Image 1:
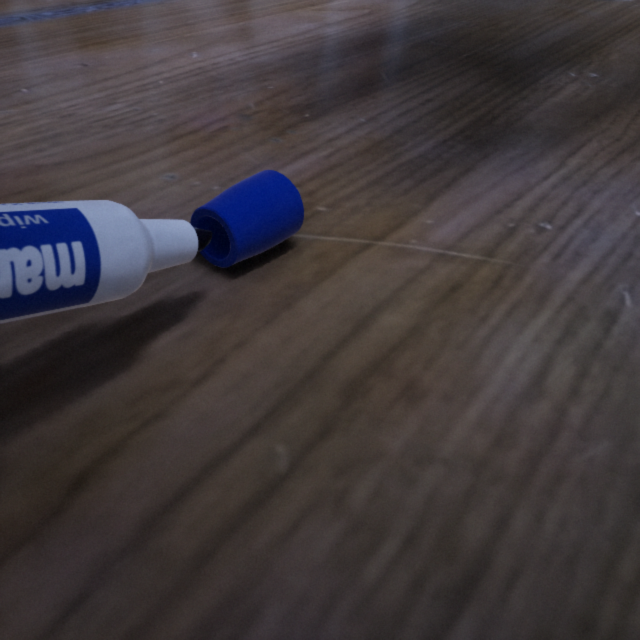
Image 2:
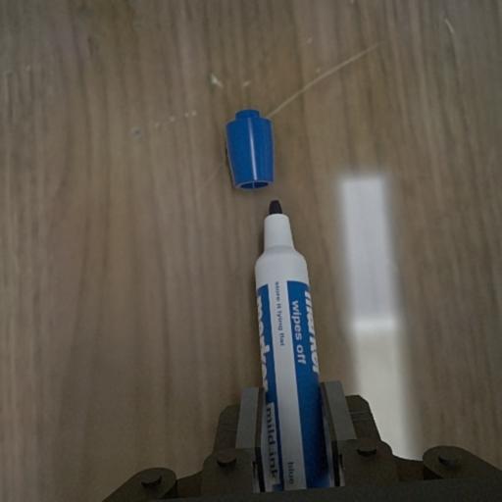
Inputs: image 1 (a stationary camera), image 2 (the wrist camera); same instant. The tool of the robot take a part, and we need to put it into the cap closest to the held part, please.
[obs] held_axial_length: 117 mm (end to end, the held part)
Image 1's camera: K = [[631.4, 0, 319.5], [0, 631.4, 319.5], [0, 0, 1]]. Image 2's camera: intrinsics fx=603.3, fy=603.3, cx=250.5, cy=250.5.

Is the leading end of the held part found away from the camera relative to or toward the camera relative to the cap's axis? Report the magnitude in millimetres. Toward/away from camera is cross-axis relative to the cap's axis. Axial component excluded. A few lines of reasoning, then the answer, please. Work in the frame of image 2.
Image 2: leading end at [273, 199], cap at [254, 185]
Image 1: leading end at [210, 240], cap at [212, 238]
Let g be the gap along the axis, d the offset away from image 2's camera, and s the offset to the right in image 2
s ≈ 6.4 mm
In image 2 it looks 5.7 mm out along the axis: 0.98 g + 0.22 d = 5.7
In image 1 it looks 0.1 mm across the axis (down is positive): 0.76 d + 0.65 s = 0.1
Solving: g = 7.0 mm, d = -5.3 mm
Answer: toward, 5.3 mm
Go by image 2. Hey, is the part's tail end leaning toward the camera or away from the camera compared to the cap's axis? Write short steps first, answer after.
If it were straight, the part would be seen about 79° from end-on
It's seen about 61° from end-on
Its tail end leans 79 - 61 = 18° toward the camera, so its leading end points away from the camera
Answer: toward
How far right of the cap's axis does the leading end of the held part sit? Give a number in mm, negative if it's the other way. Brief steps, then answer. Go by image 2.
Leading end at [273, 199], cap at [254, 185]
Gap along the axis ≈ 7.0 mm
Pushed straight in, it lands at [271, 180]
Its miss has a component of 17.2 px right
Scale that way ≈ 2.68 px/mm
Offset = 17.2 / 2.68 = 6.4 mm
Answer: +6.4
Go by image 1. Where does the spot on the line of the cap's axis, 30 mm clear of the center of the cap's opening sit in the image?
[108, 294]
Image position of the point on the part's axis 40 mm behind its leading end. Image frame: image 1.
[43, 261]
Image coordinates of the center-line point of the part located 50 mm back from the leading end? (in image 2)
[284, 329]
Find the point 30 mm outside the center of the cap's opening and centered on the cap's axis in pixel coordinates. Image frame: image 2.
[262, 264]
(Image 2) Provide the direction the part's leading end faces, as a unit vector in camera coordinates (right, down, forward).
[-0.06, -0.91, 0.41]
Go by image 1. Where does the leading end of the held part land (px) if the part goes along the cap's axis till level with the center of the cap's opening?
[232, 228]
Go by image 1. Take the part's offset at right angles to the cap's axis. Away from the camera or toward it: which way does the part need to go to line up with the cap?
away
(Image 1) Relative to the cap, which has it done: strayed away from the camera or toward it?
toward
